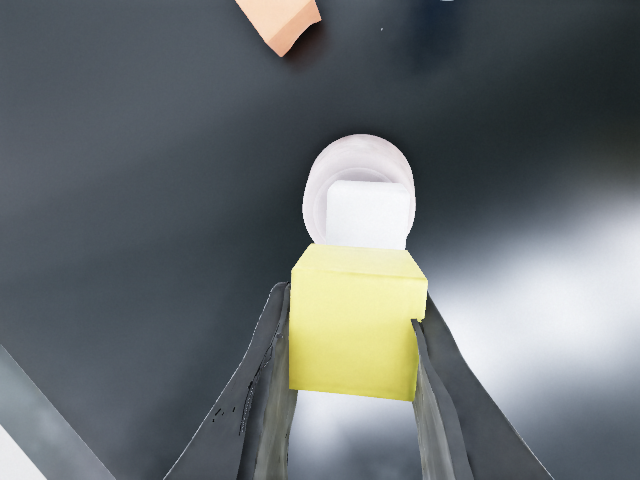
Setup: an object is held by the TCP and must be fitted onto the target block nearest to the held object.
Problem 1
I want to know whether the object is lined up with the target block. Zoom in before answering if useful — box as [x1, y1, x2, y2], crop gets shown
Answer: [200, 180, 450, 430]
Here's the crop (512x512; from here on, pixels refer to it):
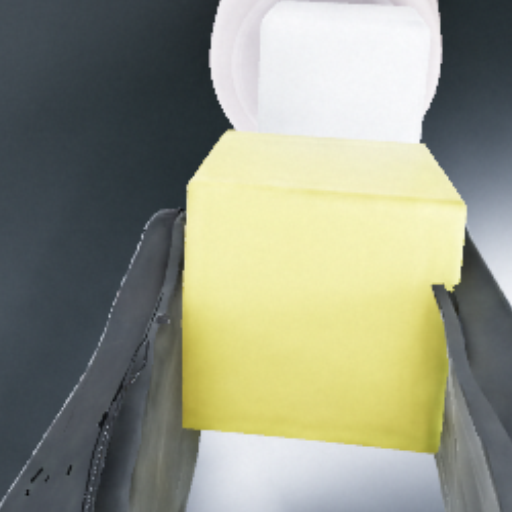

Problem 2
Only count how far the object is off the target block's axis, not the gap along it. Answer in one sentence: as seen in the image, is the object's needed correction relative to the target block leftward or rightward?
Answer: Its needed correction is rightward.

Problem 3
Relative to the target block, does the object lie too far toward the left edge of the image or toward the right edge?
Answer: It lies too far toward the left edge.

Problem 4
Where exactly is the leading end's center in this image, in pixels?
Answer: (317, 232)

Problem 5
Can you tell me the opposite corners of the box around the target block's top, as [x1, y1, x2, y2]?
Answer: [256, 17, 432, 179]

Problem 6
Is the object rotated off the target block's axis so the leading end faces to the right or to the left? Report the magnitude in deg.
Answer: Left, 0.9°

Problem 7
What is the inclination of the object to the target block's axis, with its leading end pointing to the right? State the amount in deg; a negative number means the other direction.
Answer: -0.9

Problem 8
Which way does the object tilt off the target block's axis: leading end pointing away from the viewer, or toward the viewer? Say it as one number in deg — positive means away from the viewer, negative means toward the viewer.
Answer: +6.4

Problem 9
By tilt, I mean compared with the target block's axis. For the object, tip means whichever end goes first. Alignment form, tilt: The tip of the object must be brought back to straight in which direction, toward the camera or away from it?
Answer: The tip must be brought back 6.4° toward the camera.

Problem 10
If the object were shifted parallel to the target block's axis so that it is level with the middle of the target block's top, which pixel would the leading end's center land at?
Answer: (320, 181)

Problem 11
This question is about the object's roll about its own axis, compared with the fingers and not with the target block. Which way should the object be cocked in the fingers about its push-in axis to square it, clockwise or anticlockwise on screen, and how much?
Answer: anticlockwise, 6.6°

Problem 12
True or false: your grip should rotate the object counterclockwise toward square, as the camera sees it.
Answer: True

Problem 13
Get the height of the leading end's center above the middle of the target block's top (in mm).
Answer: 24 mm

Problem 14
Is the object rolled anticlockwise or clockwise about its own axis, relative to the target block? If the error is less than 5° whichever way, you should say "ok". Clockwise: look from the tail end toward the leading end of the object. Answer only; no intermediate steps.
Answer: ok

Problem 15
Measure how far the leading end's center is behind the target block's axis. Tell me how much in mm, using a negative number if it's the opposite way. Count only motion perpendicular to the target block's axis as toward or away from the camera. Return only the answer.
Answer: +18

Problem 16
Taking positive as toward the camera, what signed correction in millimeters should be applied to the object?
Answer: +18 mm

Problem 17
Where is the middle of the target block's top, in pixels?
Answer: (340, 100)

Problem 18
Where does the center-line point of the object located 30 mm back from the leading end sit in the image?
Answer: (315, 310)
